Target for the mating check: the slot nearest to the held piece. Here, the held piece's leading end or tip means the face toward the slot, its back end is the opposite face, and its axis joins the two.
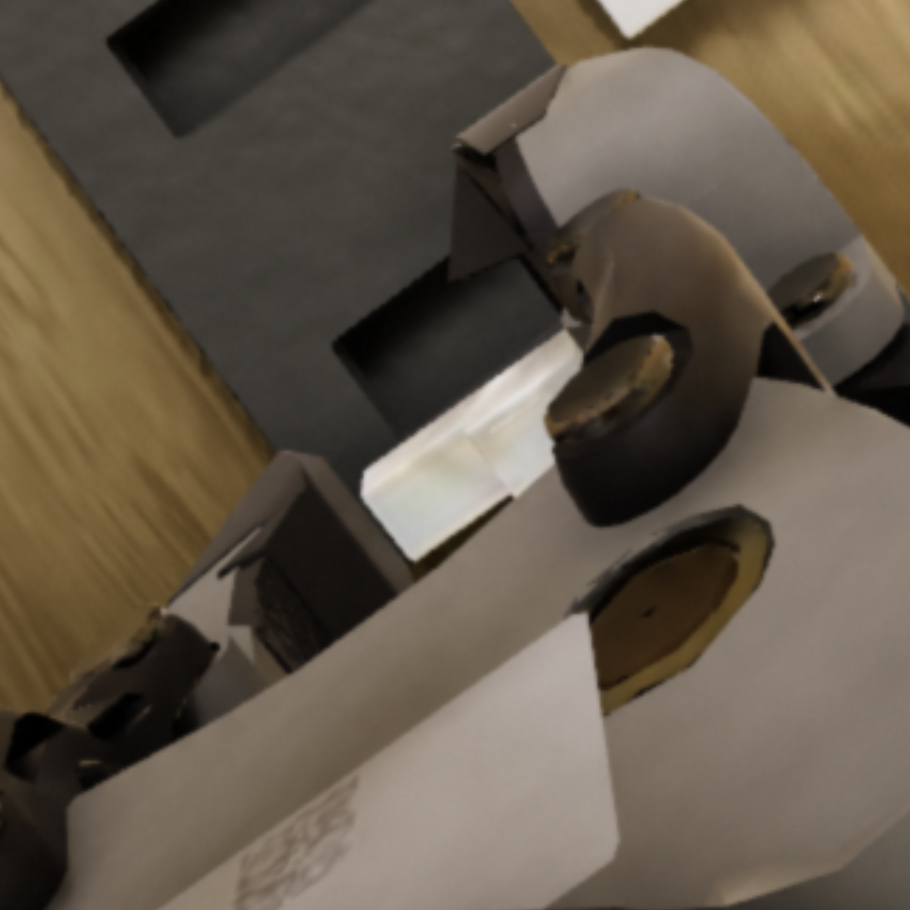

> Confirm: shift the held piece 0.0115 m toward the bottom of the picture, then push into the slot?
Not yet. That move goes the wrong way. Tilt the held piece's back end 3.2° to the left and 9.7° toward the top of the picture, pivoting on its leading end. Shift the held piece 0.0115 m toward the top of the picture. Then slide it straight in.
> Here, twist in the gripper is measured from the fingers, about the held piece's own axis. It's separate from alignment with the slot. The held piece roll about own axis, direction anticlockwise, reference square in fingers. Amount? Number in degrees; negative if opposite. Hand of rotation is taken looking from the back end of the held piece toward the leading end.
-0.7
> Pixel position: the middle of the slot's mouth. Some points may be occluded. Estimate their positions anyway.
(482, 309)
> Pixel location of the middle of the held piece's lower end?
(490, 431)
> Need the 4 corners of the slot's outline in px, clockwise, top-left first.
(328, 344), (559, 171), (635, 273), (404, 447)
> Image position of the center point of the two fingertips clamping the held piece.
(493, 435)
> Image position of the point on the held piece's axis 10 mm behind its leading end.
(493, 471)
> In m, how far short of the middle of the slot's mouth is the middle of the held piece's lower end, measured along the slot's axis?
Unclear when looking along the axis: roughly 0.0000 to 0.0140 m. A look from the side would help.
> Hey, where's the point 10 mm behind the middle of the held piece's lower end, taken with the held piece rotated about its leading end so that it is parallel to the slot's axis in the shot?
(488, 454)
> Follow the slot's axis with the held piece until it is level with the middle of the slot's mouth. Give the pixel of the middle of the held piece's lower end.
(492, 420)
